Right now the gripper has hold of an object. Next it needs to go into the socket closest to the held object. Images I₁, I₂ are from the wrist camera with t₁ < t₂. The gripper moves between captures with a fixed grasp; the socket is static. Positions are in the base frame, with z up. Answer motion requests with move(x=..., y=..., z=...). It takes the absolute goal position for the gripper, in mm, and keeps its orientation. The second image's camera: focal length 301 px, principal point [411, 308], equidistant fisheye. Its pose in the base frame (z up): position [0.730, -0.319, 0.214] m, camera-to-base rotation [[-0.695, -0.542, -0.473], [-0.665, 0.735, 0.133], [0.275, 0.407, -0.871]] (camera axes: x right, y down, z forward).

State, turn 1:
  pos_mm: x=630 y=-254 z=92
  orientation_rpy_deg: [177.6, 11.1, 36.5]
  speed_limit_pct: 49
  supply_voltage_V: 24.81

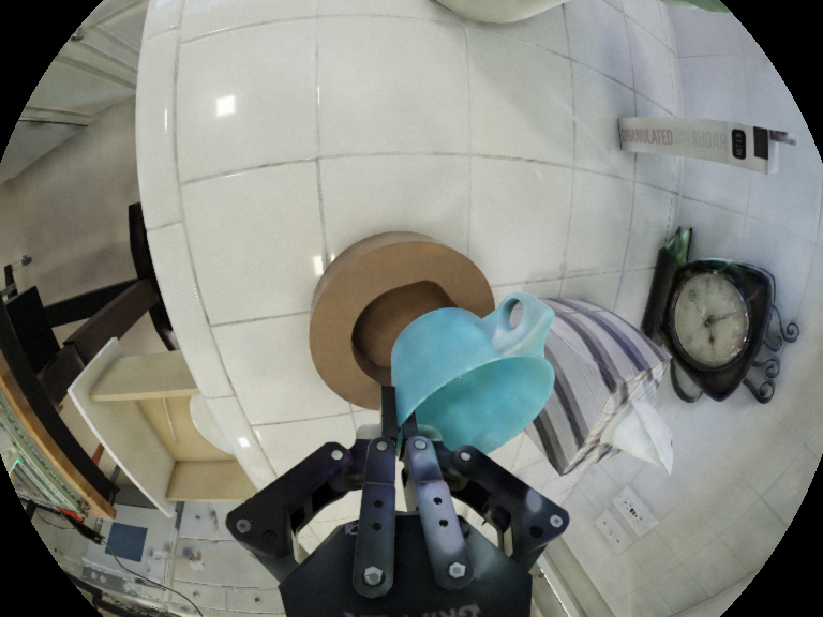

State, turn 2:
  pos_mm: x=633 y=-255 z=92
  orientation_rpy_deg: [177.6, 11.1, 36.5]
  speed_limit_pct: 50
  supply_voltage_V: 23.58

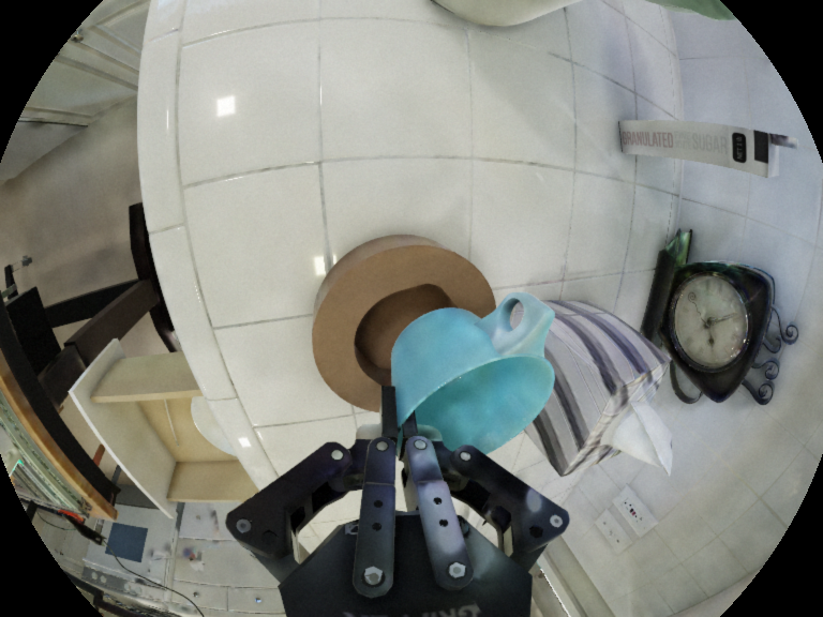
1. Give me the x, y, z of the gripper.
x=633 y=-255 z=92
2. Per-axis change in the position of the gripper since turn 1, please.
x=3 y=-1 z=0
